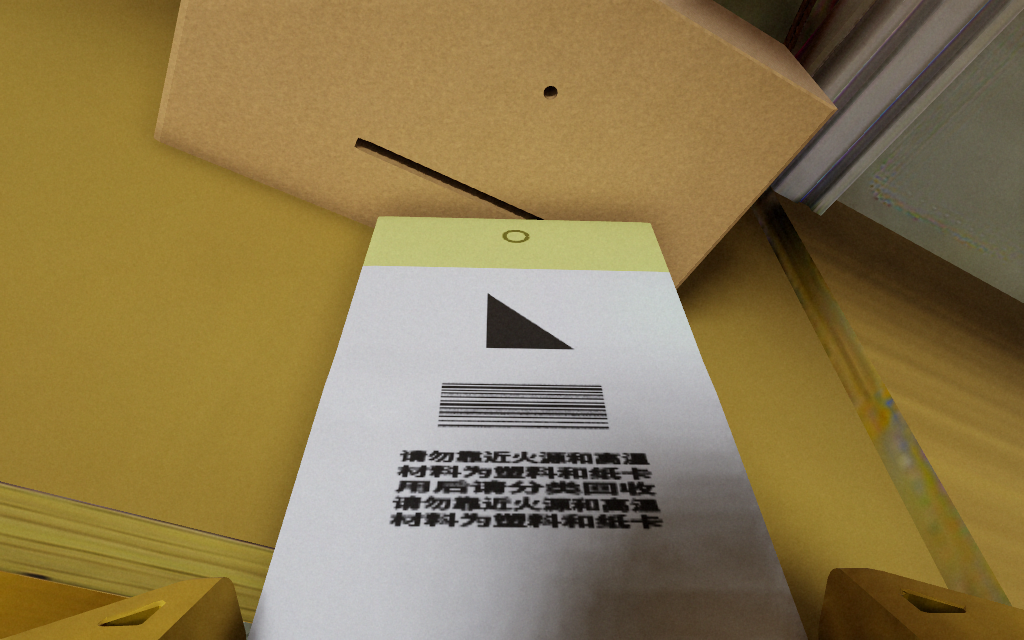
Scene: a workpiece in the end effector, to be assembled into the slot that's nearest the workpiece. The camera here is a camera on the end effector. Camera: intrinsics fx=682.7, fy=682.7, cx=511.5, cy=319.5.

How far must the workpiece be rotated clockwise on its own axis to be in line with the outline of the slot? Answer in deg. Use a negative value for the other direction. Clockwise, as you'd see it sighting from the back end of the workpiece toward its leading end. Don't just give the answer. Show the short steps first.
Across its leading end, its midline runs from (387, 217) to (640, 223)
Matched to the slot, that would run from (397, 165) to (621, 269)
So it's rolled about 26° anticlockwise
Final answer: 26
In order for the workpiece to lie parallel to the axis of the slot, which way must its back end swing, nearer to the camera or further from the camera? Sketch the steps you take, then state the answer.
Leading end at (515, 220)
50 mm back along its center line: (519, 333)
If it were straight, that would be at (519, 349)
The difference has a component of 15.9 px nearer to the camera
At about 3.33 px/mm, that's 15.9 / 3.33 = 4.8 mm
Its back end leans asin(4.8 / 50) = 6° that way, so its leading end points further from the camera
Final answer: Further
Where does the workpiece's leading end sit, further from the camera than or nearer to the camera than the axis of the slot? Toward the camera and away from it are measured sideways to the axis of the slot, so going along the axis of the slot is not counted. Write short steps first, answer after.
Leading end at (515, 220), slot at (487, 200)
Gap along the axis ≈ 6.4 mm
Pushed straight in, it lands at (514, 207)
Its miss has a component of 7.6 px further from the camera
Scale that way ≈ 3.07 px/mm
Offset = 7.6 / 3.07 = 2.5 mm
Final answer: Further
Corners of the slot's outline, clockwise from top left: (358, 136), (605, 246), (598, 255), (353, 147)
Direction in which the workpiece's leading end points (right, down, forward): [-0.01, -0.60, 0.80]
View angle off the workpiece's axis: 28 degrees
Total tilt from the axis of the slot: 6 degrees
